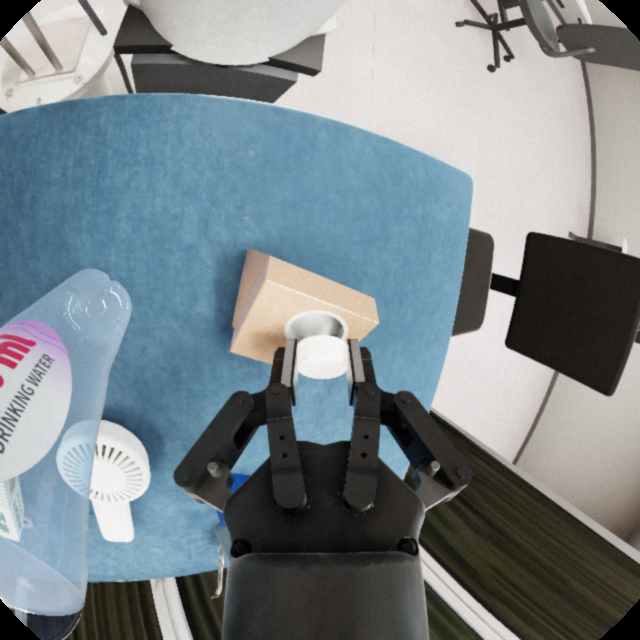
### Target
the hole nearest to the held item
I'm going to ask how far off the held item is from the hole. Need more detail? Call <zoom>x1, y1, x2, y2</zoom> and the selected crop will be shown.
<zoom>270, 280, 400, 410</zoom>
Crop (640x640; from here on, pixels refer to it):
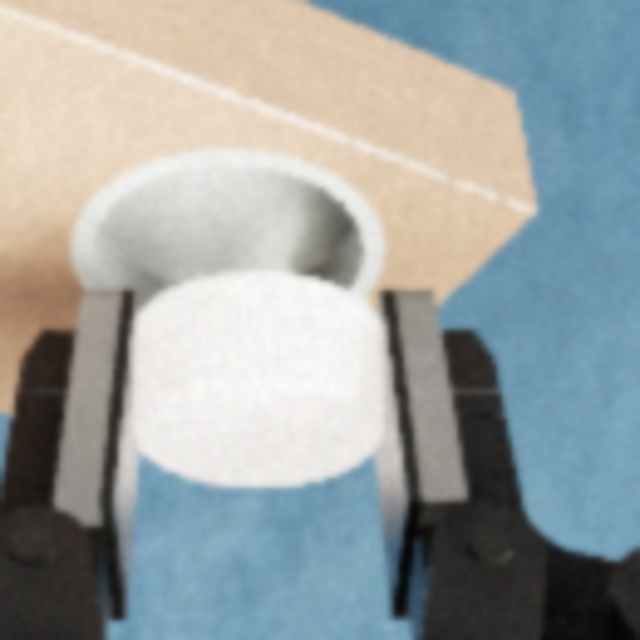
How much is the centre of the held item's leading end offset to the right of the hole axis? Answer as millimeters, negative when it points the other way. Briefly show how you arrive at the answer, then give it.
Leading end at (257, 336), hole at (228, 257)
Gap along the axis ≈ 15.8 mm
Pushed straight in, it lands at (256, 241)
Its miss has a component of 28.0 px to the right
Scale that way ≈ 7.37 px/mm
Offset = 28.0 / 7.37 = 3.8 mm
Answer: +3.8
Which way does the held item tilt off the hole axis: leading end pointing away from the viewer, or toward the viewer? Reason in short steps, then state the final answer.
If it were straight, the held item would be seen about 54° from end-on
It's seen about 61° from end-on
Its back end leans 61 - 54 = 7° away from the viewer, so its leading end points toward the viewer
Answer: toward
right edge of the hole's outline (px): (363, 256)
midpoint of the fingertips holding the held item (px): (257, 375)
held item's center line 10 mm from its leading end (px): (257, 406)
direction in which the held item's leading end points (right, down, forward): [0.01, -0.82, 0.57]
